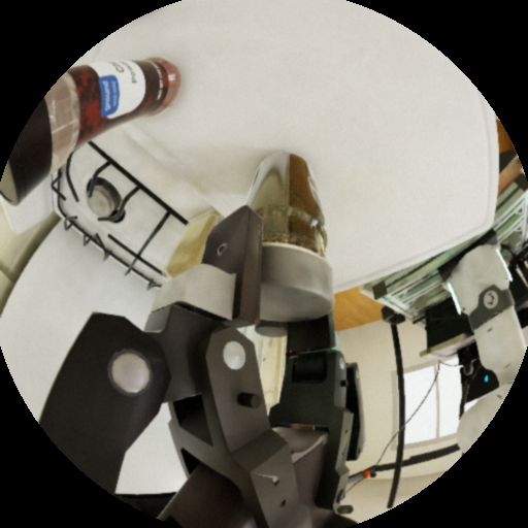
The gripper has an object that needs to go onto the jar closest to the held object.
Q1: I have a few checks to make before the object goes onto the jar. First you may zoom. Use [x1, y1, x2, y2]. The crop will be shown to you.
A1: [190, 170, 370, 350]
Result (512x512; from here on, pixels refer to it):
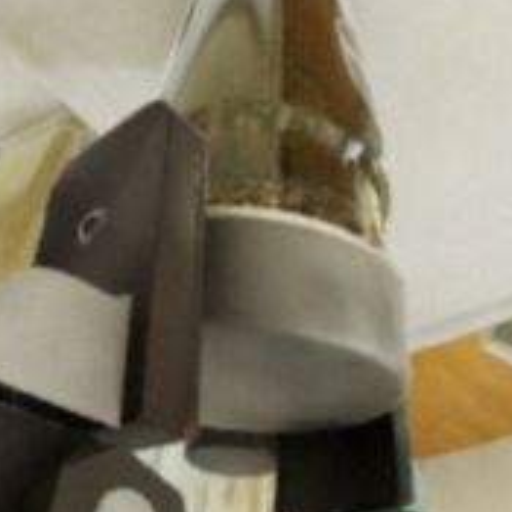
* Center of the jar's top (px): [253, 273]
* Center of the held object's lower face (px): [245, 301]
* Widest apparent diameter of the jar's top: 262 px
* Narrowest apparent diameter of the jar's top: 170 px
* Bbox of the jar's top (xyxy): [124, 172, 386, 344]
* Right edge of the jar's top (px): [383, 284]
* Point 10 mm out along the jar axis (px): [249, 330]
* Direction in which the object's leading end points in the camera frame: [0.11, -0.86, 0.49]
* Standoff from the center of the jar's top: 5.6 mm
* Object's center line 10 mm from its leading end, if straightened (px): [240, 363]
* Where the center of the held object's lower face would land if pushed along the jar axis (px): [248, 270]
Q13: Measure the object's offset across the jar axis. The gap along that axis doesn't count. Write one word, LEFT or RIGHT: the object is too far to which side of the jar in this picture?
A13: LEFT
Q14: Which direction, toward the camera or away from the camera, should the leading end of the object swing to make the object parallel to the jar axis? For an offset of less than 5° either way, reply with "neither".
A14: Away
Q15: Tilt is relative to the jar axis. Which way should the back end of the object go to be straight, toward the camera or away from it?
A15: Toward the camera, by 10°.
